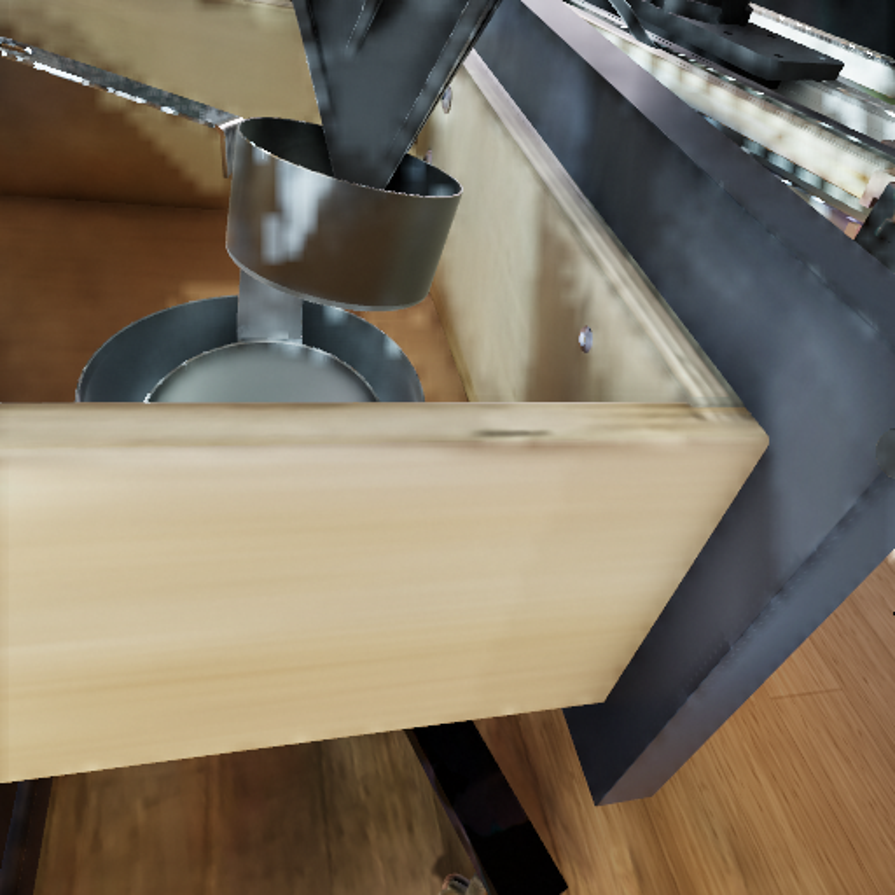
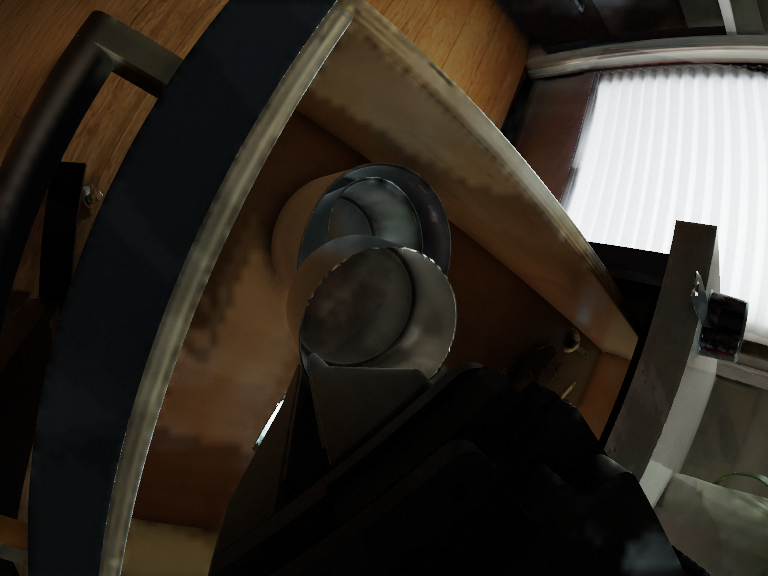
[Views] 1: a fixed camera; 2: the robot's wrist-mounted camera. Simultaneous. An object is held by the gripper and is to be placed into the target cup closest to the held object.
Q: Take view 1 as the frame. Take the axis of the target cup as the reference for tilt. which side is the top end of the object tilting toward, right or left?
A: right
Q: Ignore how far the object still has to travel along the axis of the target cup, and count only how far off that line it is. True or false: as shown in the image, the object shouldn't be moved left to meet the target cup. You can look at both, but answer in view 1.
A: False
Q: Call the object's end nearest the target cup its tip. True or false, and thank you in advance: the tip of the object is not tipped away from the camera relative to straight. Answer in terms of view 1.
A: True
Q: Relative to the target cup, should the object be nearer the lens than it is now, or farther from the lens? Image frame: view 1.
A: Nearer
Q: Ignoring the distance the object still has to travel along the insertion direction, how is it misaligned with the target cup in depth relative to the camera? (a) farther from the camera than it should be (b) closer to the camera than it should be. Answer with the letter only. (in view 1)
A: a
